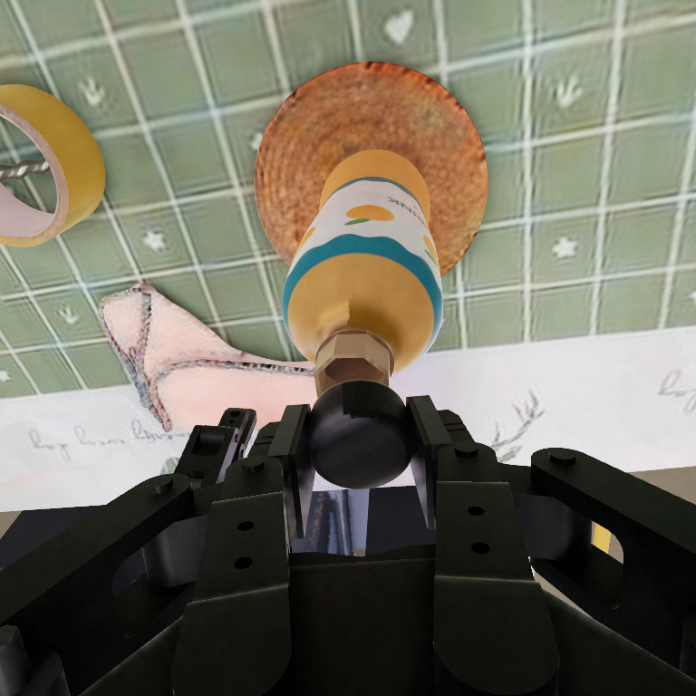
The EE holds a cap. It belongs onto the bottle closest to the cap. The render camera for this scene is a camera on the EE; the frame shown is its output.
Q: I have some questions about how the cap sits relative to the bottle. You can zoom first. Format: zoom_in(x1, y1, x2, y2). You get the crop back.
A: zoom_in(230, 310, 420, 500)
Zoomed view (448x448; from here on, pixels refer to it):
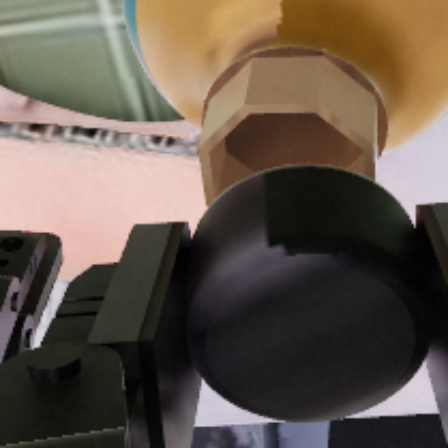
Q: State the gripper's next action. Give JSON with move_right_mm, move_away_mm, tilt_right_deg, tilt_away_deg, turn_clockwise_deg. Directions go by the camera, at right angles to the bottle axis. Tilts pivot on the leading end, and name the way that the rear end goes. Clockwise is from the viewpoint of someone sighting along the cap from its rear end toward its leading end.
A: {"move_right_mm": -3.3, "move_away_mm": -7.3, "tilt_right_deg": -6, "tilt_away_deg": 2, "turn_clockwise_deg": 0}
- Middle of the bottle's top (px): (286, 177)
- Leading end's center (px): (303, 248)
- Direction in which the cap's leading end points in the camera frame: [-0.03, -0.52, 0.85]
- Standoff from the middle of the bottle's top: 5 mm
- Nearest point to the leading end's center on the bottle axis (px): (283, 202)
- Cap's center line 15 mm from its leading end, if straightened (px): (295, 330)
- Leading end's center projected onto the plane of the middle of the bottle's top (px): (306, 222)
